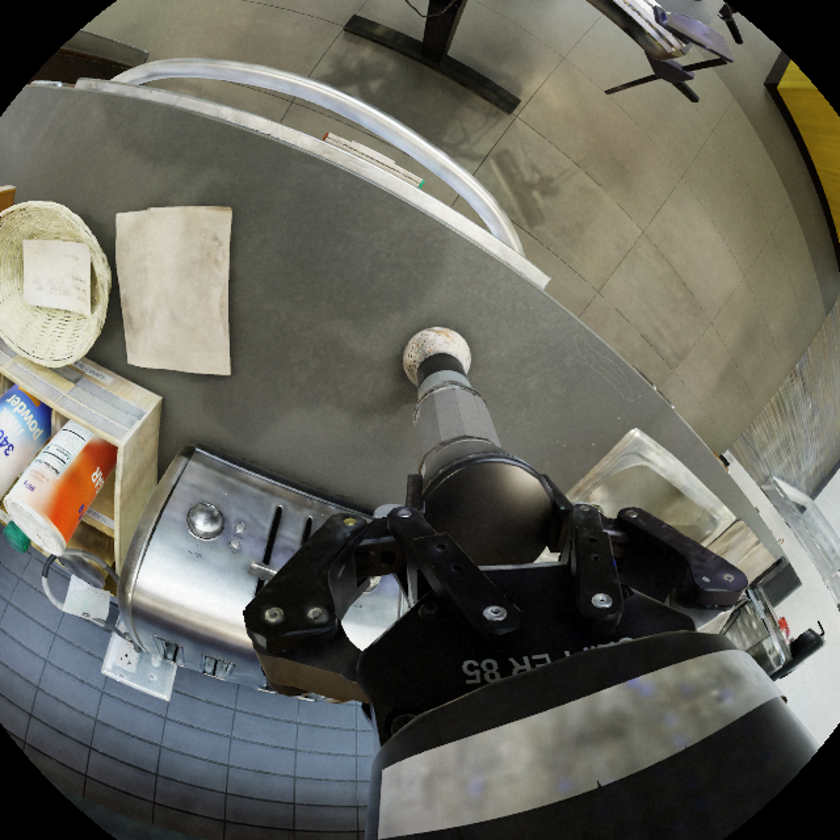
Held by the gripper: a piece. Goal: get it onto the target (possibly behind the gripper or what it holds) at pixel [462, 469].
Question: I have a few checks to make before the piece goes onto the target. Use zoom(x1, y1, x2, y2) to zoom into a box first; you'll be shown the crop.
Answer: zoom(350, 360, 610, 620)
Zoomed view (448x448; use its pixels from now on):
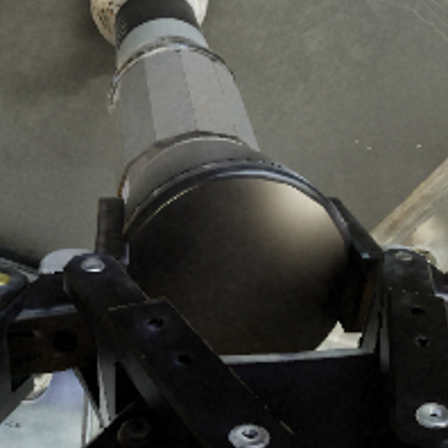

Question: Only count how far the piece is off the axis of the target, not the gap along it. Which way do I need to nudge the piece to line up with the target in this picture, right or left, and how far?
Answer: Left, 2.0 mm

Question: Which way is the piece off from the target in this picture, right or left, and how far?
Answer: Right, 2.0 mm

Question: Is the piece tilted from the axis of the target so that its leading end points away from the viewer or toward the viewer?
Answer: Away

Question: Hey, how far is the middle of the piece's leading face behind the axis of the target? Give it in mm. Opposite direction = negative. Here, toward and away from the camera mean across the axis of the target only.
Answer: -0.2
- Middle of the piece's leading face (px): (205, 215)
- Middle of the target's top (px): (193, 189)
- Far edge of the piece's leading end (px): (222, 284)
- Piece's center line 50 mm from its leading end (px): (233, 286)
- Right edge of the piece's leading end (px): (283, 195)
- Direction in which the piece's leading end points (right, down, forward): [0.00, -0.17, 0.99]
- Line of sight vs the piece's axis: 21°
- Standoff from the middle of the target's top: 12.2 mm
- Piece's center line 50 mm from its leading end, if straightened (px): (234, 352)
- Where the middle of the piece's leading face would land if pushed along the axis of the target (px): (199, 188)
